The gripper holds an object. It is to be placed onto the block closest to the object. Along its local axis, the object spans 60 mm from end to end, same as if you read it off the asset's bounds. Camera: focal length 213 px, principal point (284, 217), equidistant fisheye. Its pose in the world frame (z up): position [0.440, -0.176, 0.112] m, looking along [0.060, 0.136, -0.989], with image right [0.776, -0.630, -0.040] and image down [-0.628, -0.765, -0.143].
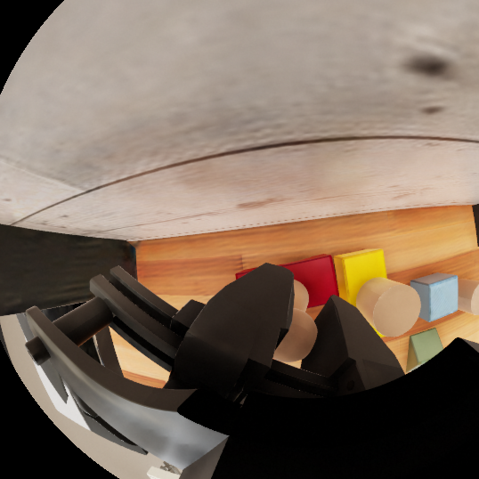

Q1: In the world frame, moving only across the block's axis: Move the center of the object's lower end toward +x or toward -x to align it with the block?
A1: +x
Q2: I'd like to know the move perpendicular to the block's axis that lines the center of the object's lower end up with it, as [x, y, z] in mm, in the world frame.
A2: [2.9, 3.9, 0.0]
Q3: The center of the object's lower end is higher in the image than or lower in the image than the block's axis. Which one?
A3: Lower
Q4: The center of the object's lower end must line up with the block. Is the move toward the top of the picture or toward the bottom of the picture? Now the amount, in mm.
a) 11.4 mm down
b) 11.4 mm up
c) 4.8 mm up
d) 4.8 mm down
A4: c
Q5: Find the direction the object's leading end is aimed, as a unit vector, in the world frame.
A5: [-0.01, 0.04, -1.00]
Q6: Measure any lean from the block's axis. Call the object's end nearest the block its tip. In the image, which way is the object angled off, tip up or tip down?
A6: Tip up
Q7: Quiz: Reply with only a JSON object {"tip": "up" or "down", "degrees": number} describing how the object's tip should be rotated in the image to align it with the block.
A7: {"tip": "down", "degrees": 2}
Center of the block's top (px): (287, 289)
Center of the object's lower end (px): (287, 298)
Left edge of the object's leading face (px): (266, 298)
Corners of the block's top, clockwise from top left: (234, 273), (331, 254), (340, 301), (244, 319)
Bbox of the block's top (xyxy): [234, 254, 340, 319]
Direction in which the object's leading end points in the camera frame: [0.01, 0.12, 0.99]
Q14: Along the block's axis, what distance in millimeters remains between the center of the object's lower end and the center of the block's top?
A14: Unclear when looking along the axis: roughly 0 to 14 mm. A look from the side would settle it.
